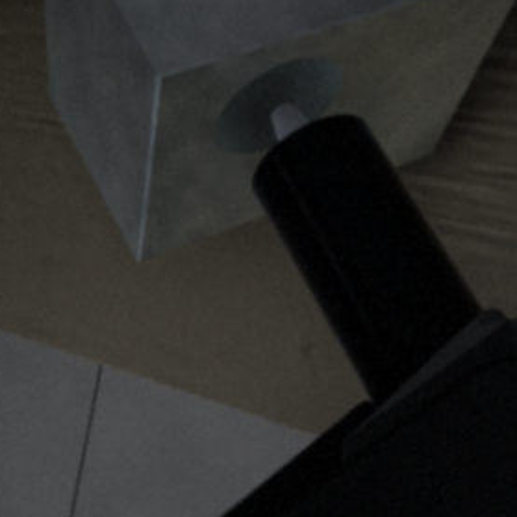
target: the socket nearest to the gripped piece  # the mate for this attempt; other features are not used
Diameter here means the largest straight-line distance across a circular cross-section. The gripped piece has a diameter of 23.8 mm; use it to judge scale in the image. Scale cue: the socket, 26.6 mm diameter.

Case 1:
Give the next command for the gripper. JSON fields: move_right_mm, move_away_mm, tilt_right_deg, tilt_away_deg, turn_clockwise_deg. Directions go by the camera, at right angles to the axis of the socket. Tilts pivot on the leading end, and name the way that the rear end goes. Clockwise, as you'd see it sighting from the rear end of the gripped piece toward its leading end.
{"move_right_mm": 0.0, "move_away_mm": 0.2, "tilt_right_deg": 0, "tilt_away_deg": 5, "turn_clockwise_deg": 0}
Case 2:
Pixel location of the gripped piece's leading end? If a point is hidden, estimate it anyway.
[281, 111]
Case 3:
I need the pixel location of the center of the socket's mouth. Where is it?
[279, 107]
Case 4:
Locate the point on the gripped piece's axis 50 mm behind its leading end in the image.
[415, 334]
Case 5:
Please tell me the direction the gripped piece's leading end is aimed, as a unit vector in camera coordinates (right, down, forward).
[-0.47, -0.83, 0.32]
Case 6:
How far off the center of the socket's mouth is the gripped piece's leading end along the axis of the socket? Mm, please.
1.2 mm
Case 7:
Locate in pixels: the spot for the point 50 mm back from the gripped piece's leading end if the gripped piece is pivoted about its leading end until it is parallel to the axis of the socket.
[419, 339]
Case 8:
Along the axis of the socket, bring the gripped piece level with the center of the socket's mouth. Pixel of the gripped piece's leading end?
[279, 107]
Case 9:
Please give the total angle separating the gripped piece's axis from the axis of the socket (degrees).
5.0 deg
